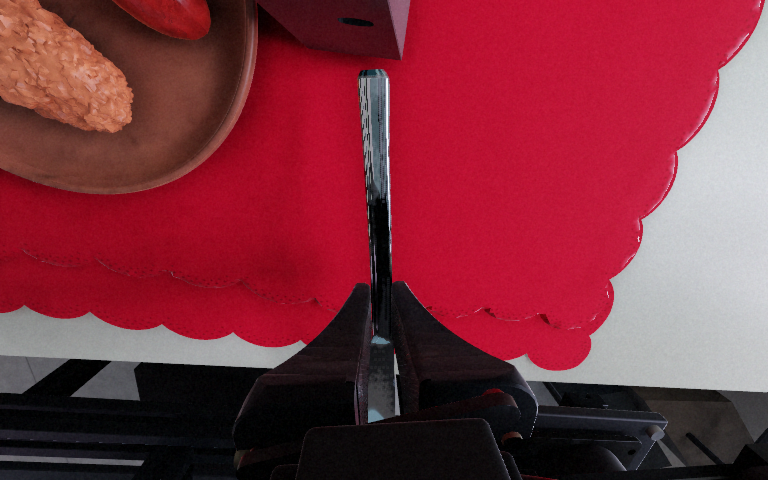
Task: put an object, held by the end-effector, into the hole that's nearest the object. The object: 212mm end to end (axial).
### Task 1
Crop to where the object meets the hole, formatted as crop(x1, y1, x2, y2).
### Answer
crop(240, 0, 470, 230)
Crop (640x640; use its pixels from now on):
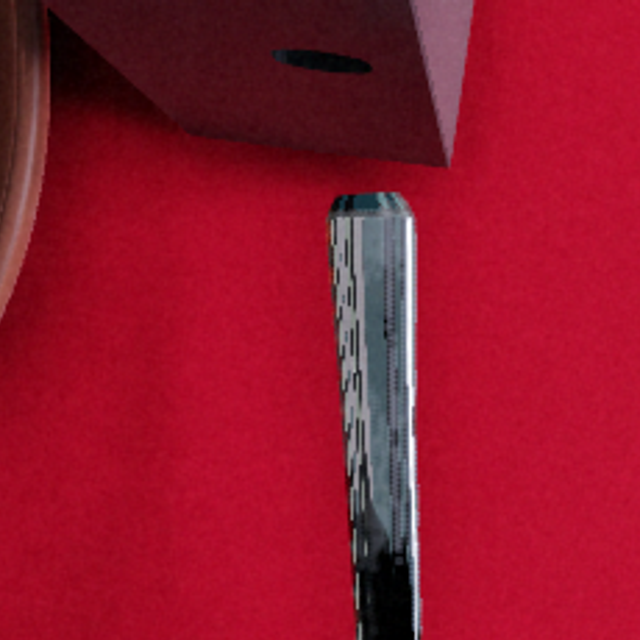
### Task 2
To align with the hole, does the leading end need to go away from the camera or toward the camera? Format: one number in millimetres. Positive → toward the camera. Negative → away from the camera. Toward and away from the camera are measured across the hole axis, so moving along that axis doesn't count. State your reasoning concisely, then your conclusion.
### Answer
Leading end at (369, 195), hole at (321, 61)
Gap along the axis ≈ 12.5 mm
Pushed straight in, it lands at (383, 66)
Its miss has a component of 8.5 px toward the camera
Scale that way ≈ 3.66 px/mm
Offset = 8.5 / 3.66 = 2.3 mm
Final answer: -2.3
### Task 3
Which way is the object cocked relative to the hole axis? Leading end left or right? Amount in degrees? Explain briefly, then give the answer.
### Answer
Leading end at (369, 195)
50 mm back along its center line: (382, 605)
If it were straight, that would be at (322, 609)
The difference has a component of 60.3 px right
At about 7.16 px/mm, that's 60.3 / 7.16 = 8.4 mm
Its tail end leans asin(8.4 / 50) = 10° that way, so its leading end points left
Final answer: Left, 10°
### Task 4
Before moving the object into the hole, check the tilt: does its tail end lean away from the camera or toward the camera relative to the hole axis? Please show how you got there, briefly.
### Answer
If it were straight, the object would be seen about 78° from end-on
It's seen about 81° from end-on
Its tail end leans 81 - 78 = 3° away from the camera, so its leading end points toward the camera
Final answer: Away
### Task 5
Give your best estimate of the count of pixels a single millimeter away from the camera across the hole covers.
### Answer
3.6
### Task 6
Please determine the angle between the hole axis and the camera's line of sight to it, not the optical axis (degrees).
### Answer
71°
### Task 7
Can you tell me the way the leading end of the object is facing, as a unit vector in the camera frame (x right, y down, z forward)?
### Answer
[-0.02, -0.92, -0.39]
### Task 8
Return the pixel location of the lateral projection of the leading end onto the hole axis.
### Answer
(310, 188)
